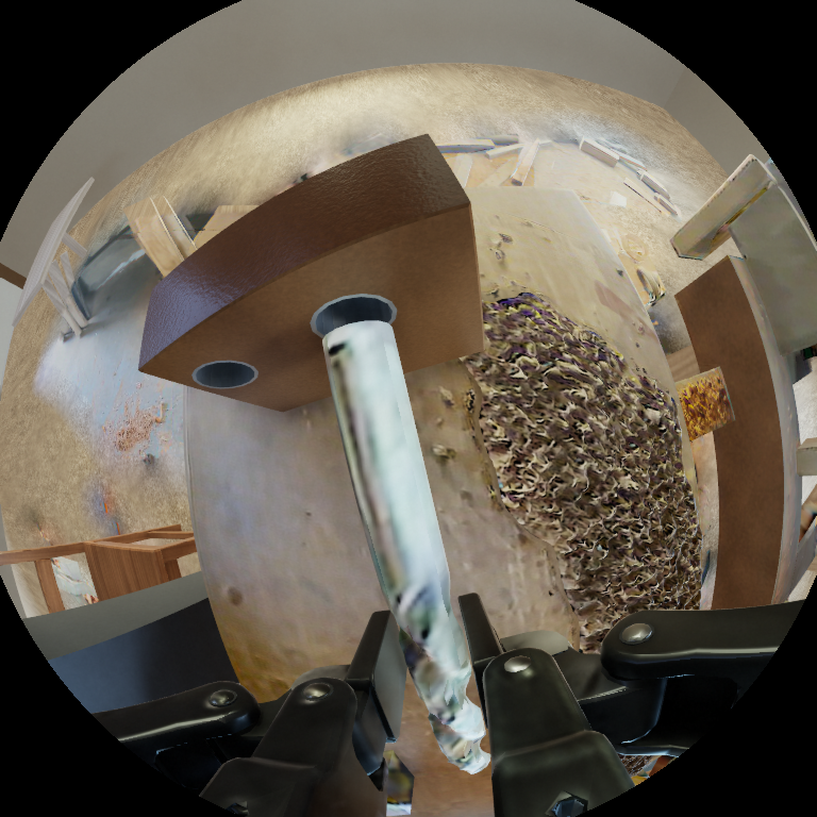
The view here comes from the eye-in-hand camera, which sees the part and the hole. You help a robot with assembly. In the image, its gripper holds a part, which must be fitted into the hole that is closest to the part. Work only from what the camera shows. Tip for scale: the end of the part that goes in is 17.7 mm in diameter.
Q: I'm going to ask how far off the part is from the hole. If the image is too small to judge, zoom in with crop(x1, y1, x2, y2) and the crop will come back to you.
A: crop(160, 250, 560, 650)
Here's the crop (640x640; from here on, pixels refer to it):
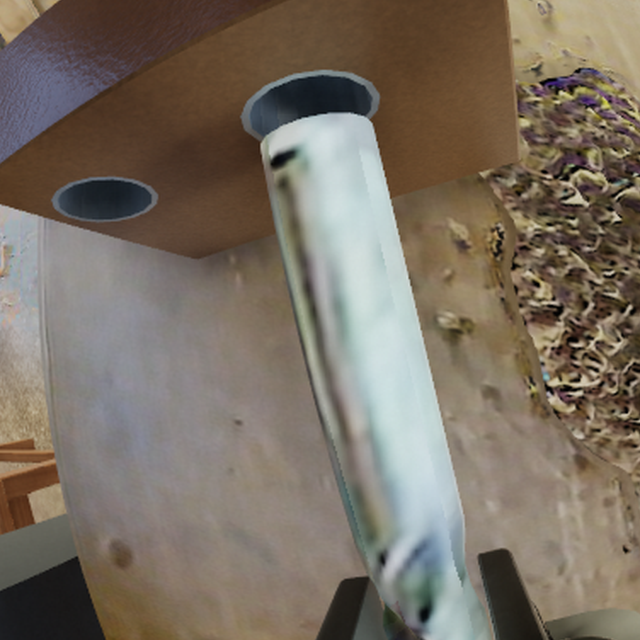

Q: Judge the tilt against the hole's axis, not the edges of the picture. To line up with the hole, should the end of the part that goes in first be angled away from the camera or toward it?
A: away

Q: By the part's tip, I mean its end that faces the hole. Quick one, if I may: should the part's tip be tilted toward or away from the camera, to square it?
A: Away

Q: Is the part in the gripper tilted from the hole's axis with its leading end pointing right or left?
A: Left

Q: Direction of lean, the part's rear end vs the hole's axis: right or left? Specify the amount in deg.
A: Right, 2°

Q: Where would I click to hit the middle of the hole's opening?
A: (311, 112)

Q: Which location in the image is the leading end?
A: (316, 137)

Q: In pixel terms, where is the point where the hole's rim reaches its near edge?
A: (305, 76)

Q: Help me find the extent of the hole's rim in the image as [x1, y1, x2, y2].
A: [248, 74, 371, 142]

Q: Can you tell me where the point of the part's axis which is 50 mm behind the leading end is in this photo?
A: (388, 452)

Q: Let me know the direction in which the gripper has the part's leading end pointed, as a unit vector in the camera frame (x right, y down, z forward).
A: [-0.23, -0.97, 0.08]

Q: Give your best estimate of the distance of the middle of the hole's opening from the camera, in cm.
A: 8.0 cm

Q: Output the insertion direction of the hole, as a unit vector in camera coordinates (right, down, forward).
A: [-0.21, -0.95, 0.22]

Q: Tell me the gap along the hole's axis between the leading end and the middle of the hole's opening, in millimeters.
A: 4.9 mm

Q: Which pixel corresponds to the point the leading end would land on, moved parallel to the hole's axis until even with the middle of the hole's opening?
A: (312, 111)

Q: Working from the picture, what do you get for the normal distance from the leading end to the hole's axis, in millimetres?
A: 0.4 mm
